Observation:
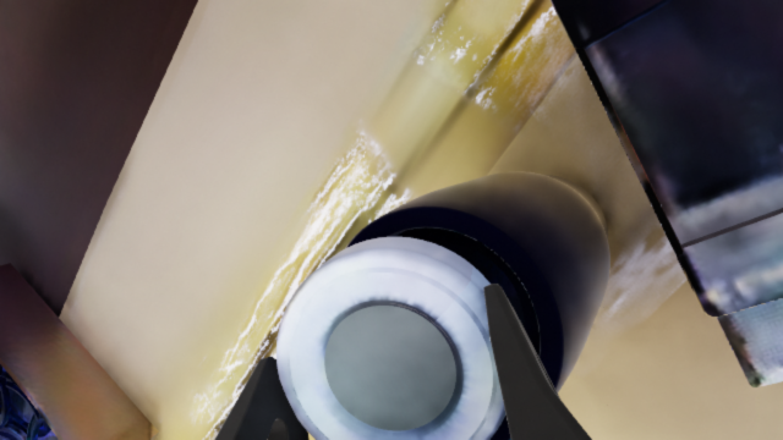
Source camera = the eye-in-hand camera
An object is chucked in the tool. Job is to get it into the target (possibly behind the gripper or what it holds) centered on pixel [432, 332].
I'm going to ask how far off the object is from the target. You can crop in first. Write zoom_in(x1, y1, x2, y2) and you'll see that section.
zoom_in(220, 20, 640, 440)
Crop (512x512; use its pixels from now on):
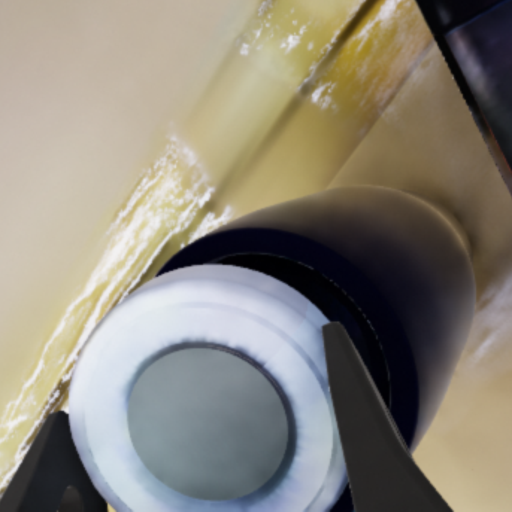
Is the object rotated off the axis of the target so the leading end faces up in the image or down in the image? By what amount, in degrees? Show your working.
Leading end at (219, 396)
10 mm back along its center line: (209, 416)
If it were straight, that would be at (198, 413)
The difference has a component of 1.9 px down in the image
At about 4.58 px/mm, that's 1.9 / 4.58 = 0.4 mm
Its back end leans asin(0.4 / 10) = 2° that way, so its leading end points up in the image
Answer: Up, 2°
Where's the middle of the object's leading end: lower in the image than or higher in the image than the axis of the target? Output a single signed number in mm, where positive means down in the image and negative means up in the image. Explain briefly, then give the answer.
Leading end at (219, 396), target at (258, 380)
Gap along the axis ≈ 15.8 mm
Pushed straight in, it lands at (246, 374)
Its miss has a component of 4.5 px up in the image
Scale that way ≈ 3.96 px/mm
Offset = 4.5 / 3.96 = 1.1 mm
Answer: -1.1
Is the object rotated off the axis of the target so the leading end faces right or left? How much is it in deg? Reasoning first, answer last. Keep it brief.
Leading end at (219, 396)
10 mm back along its center line: (209, 416)
If it were straight, that would be at (198, 413)
The difference has a component of 10.7 px right
At about 4.43 px/mm, that's 10.7 / 4.43 = 2.4 mm
Its back end leans asin(2.4 / 10) = 14° that way, so its leading end points left
Answer: Left, 14°
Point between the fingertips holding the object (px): (197, 381)
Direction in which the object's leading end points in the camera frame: [0.21, -0.19, 0.96]
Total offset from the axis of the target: 3.3 mm
